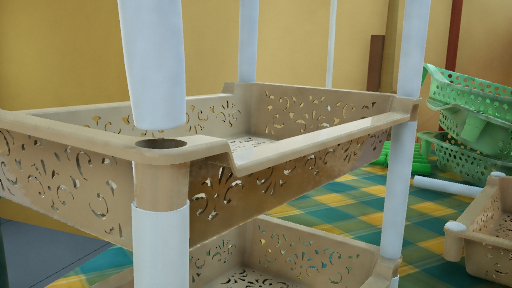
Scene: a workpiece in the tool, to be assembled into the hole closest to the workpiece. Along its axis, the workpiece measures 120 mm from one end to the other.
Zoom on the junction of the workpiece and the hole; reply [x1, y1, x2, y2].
[30, 0, 300, 270]
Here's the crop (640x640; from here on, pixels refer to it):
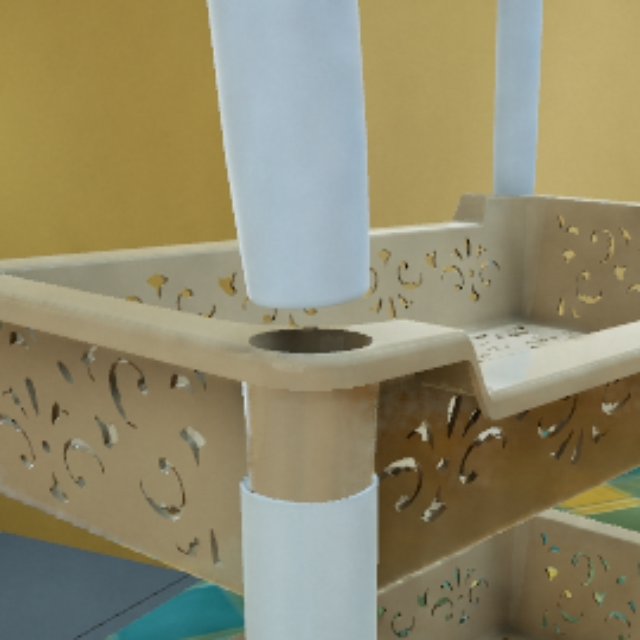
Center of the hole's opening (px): (311, 340)
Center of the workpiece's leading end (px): (309, 293)
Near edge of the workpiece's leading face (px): (310, 309)
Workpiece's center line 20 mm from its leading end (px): (295, 134)
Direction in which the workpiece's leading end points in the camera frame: [0.02, 0.95, 0.30]
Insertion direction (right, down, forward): [-0.03, 0.98, 0.20]
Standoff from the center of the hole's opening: 7.0 mm
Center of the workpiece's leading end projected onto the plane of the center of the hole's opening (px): (310, 347)
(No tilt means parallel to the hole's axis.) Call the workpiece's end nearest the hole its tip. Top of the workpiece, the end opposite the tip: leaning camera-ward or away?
Camera-ward
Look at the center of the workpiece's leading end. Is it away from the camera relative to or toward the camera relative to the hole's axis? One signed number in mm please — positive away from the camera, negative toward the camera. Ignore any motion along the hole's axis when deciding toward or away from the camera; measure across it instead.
-4.1
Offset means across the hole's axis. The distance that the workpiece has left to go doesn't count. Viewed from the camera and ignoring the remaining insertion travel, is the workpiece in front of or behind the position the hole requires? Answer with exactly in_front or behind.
in_front
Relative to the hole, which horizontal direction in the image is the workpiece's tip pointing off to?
Right
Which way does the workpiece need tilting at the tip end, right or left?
Left
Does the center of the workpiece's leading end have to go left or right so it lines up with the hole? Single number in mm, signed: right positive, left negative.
0.2
